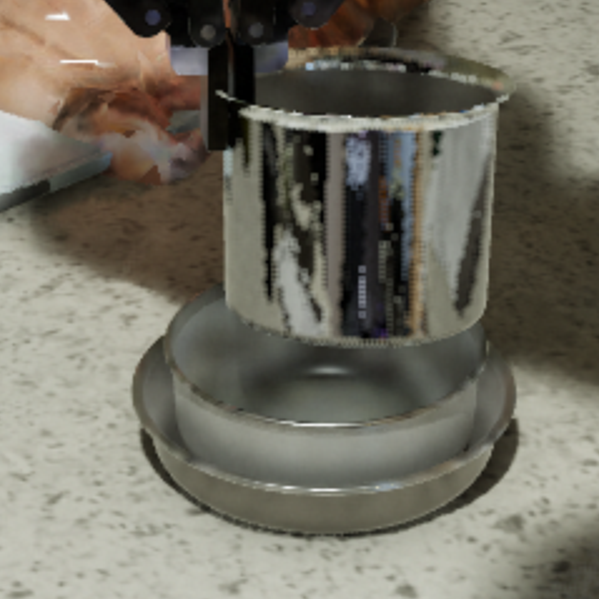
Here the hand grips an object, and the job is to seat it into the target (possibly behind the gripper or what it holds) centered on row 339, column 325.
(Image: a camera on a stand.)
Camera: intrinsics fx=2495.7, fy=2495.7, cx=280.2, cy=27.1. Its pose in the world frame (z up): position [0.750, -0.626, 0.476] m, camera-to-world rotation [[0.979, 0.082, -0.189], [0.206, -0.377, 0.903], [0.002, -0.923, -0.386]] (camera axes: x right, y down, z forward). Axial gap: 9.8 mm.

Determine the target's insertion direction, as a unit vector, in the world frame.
[0.00, 0.00, -1.00]
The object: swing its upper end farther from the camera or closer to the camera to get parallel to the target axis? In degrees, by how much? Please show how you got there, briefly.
If it were straight, the object would be seen about 61° from end-on
It's seen about 72° from end-on
Its upper end leans 72 - 61 = 11° farther from the camera, so its leading end points closer to the camera
So: closer, 11 degrees
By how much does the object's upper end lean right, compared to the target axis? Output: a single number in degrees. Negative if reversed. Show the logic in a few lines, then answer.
Leading end at [355, 307]
50 mm back along its center line: [358, 167]
If it were straight, that would be at [357, 177]
The difference has a component of 1.2 px right
At about 2.95 px/mm, that's 1.2 / 2.95 = 0.4 mm
Its upper end leans asin(0.4 / 50) = 0° that way
So: 0
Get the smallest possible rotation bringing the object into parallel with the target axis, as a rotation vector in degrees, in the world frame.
[11, 1, 0]
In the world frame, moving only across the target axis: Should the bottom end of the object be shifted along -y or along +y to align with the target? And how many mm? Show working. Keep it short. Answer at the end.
Move right ≈ -10.1 mm, along [0.98, 0.18, 0.00]
Move farther from the camera ≈ -4.9 mm, along [-0.18, 0.98, 0.00]
y: -10.1 × 0.18 + -4.9 × 0.98 = -6.6 mm
So: -y, 6.6 mm
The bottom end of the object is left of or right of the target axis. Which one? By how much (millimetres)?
right, 10.1 mm
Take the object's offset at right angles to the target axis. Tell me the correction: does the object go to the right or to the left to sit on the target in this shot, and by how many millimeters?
To the left, 10.1 millimeters
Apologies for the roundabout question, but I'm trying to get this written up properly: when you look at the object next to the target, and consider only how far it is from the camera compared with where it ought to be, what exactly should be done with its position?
Move it closer to the camera
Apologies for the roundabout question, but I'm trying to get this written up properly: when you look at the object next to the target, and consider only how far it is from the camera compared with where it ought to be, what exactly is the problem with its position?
It's too far from the camera
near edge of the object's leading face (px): [355, 350]
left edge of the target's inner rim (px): [170, 336]
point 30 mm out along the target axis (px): [326, 262]
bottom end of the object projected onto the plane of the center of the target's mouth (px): [355, 332]
